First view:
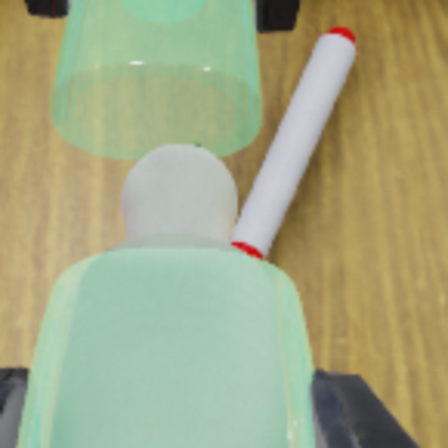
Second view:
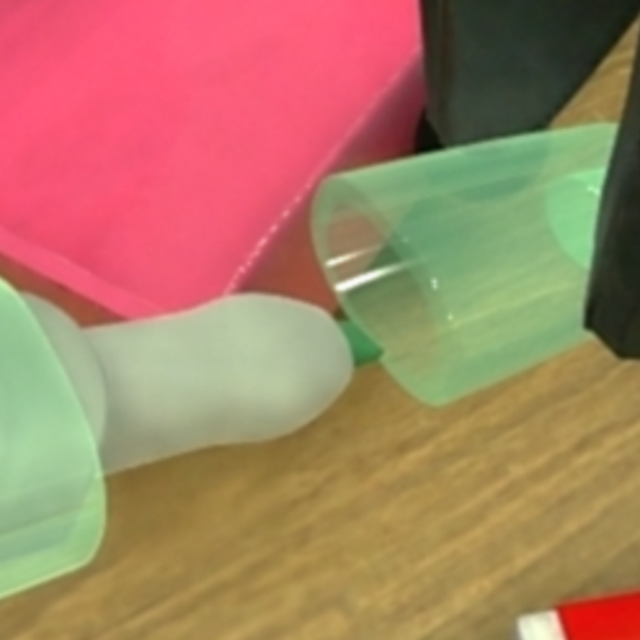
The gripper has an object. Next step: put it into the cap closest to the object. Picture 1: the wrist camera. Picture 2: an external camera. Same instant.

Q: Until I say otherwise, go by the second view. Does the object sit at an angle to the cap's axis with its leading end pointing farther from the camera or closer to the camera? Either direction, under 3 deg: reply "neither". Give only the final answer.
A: Farther
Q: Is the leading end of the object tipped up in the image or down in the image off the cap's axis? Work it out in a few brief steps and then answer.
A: Leading end at (372, 339)
30 mm back along its center line: (75, 404)
If it were straight, that would be at (65, 445)
The difference has a component of 35.9 px up in the image
At about 12.6 px/mm, that's 35.9 / 12.6 = 2.8 mm
Its back end leans asin(2.8 / 30) = 5° that way, so its leading end points down in the image
So: Down
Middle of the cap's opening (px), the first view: (156, 114)
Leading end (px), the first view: (182, 145)
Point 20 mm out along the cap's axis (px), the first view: (150, 228)
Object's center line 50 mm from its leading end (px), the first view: (171, 409)
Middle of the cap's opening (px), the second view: (379, 288)
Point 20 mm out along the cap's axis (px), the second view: (185, 351)
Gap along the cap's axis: 1.9 mm
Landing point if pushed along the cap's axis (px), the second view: (389, 333)
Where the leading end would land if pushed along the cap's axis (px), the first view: (182, 135)
